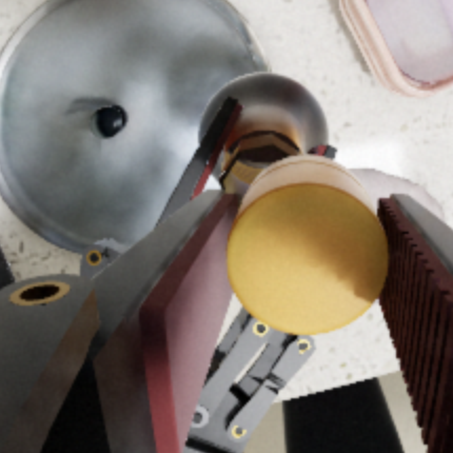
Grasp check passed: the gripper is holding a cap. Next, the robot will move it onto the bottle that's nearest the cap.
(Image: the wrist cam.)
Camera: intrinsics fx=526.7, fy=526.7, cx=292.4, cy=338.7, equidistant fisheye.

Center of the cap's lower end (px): (306, 216)
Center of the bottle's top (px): (264, 188)
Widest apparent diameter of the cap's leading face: 128 px
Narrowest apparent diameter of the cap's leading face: 120 px
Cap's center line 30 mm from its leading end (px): (307, 261)
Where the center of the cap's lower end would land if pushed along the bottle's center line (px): (298, 192)
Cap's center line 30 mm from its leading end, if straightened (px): (318, 254)
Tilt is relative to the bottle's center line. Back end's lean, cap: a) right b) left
b
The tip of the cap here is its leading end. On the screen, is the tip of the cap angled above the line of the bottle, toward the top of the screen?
Yes
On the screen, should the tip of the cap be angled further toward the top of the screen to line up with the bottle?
No
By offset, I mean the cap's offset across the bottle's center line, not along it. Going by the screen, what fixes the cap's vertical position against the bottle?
Bring it higher
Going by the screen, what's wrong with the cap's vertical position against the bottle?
It's low
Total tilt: 5 deg
